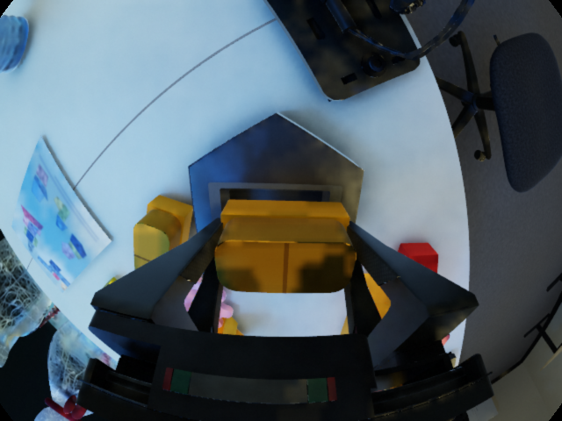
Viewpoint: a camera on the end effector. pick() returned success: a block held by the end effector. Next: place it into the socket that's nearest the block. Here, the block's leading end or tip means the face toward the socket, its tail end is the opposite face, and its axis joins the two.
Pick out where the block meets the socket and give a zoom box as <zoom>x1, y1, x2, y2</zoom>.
<zoom>180, 90, 390, 300</zoom>
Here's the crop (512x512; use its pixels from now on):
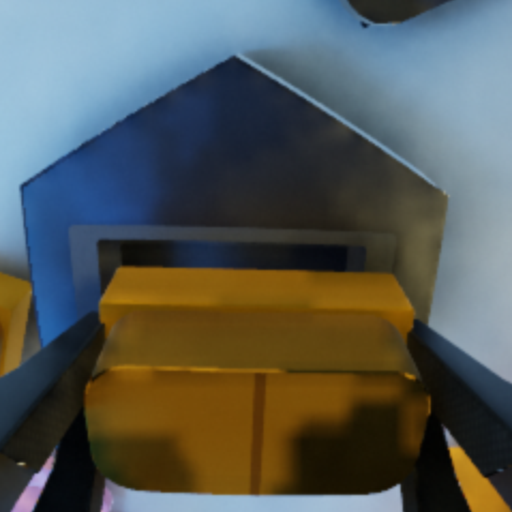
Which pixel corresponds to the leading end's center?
(254, 330)
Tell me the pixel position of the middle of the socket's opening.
(229, 303)
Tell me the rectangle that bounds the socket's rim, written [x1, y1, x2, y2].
[96, 238, 367, 362]
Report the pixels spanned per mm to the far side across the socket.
3.7
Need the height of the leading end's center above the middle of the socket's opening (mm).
7.8 mm
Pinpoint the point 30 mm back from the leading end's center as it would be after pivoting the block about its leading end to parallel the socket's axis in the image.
(254, 408)
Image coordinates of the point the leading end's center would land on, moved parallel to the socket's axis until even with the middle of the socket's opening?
(254, 315)
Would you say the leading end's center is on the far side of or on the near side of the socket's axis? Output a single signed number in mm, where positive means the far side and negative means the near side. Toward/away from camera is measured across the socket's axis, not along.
2.9
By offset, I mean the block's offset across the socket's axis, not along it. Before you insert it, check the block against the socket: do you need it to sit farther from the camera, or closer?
Closer
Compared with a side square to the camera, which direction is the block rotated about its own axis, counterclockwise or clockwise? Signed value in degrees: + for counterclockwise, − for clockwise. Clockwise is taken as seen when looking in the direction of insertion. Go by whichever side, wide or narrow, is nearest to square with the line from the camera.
-3
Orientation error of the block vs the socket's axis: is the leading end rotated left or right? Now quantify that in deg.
left, 1°
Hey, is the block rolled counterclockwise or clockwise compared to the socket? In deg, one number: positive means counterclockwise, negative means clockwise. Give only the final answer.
0
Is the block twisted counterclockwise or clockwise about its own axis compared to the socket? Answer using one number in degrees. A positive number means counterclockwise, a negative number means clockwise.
0
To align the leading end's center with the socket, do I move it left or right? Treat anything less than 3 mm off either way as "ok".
left
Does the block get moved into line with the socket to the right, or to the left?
left
